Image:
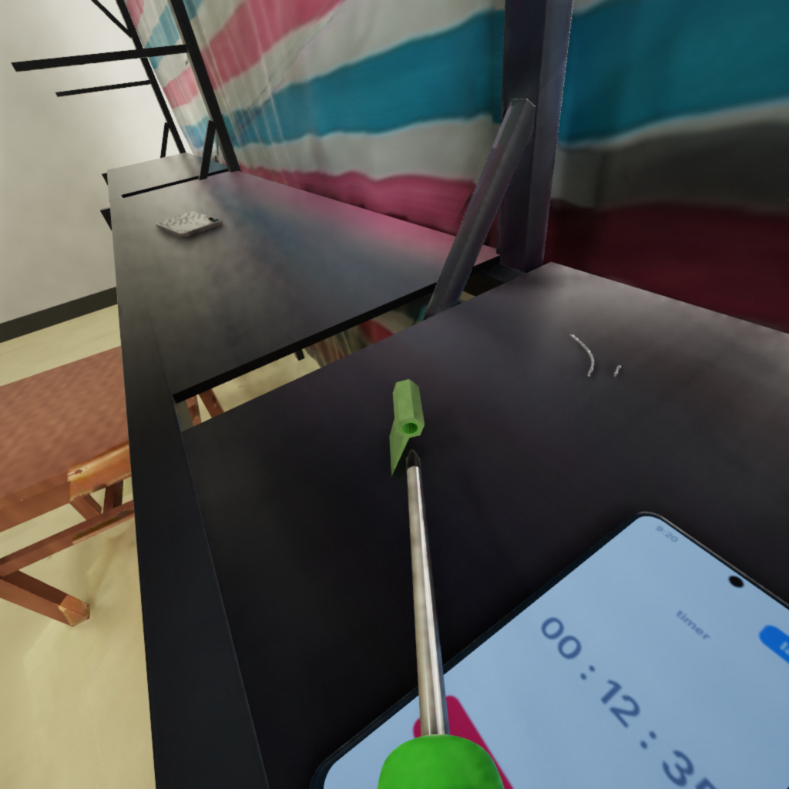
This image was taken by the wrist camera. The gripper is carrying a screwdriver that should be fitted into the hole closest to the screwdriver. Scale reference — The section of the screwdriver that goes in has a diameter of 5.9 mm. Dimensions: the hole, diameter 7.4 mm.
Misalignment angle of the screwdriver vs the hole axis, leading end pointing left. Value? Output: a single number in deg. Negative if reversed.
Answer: -1.0
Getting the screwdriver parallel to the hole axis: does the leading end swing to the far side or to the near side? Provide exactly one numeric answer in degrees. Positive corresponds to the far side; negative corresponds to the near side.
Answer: -15.4
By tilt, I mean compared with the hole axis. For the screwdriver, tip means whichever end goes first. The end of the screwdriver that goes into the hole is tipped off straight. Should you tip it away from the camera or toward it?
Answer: toward
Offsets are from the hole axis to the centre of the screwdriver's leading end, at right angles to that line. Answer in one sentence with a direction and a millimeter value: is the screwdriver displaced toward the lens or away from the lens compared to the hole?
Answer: It is displaced 5.6 mm toward the lens.
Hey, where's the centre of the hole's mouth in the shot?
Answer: (410, 428)
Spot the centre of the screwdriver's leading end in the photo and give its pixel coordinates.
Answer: (412, 450)
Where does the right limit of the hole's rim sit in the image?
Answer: (417, 427)
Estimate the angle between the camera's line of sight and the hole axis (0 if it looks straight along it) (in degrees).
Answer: 44.6
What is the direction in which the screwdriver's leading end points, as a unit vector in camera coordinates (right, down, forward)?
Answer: [0.00, -0.41, 0.91]
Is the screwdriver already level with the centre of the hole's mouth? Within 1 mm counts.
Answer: no
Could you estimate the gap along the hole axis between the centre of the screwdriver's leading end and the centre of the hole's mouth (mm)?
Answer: 19.8
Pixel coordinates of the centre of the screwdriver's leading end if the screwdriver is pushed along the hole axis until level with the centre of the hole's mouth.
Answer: (408, 420)
